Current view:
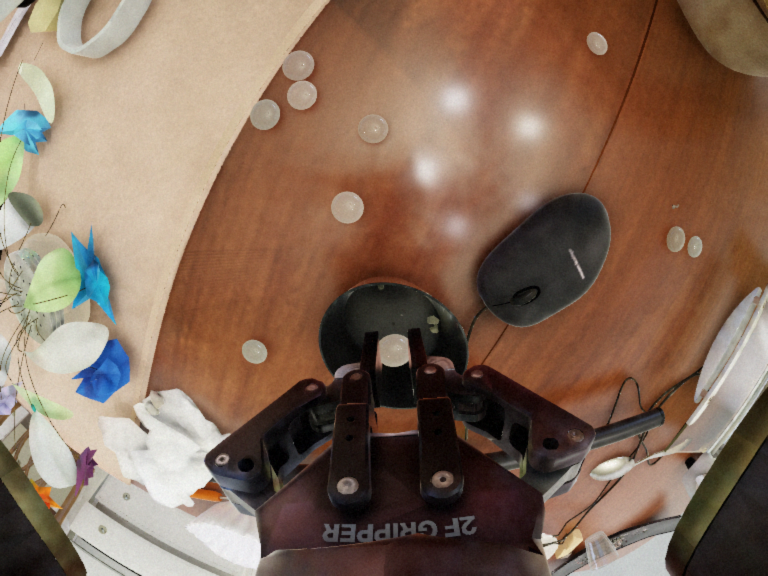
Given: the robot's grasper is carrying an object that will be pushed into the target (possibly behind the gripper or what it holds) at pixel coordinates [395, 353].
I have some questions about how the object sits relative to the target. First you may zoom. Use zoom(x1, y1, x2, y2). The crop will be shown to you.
zoom(280, 220, 530, 470)
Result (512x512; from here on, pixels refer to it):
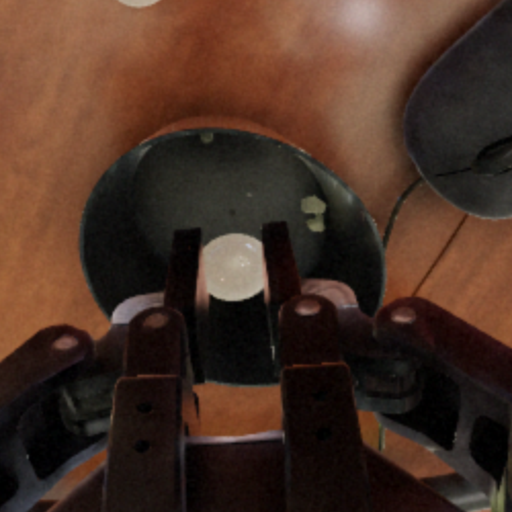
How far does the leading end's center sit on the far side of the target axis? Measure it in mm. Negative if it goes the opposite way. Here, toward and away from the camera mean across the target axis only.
-10.0
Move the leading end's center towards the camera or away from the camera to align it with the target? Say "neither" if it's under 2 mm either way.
Away
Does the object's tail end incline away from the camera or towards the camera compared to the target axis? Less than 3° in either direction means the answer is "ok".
Away
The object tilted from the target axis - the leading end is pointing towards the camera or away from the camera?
Towards
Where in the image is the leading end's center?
(233, 258)
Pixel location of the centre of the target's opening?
(235, 273)
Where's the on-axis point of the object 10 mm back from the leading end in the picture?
(235, 281)
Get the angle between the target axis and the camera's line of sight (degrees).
32°
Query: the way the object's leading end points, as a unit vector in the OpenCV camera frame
[-0.01, -0.45, 0.89]
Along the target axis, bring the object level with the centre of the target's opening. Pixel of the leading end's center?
(233, 243)
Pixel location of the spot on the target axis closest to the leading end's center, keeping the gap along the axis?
(236, 289)
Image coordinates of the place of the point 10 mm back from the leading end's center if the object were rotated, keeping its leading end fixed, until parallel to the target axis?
(234, 278)
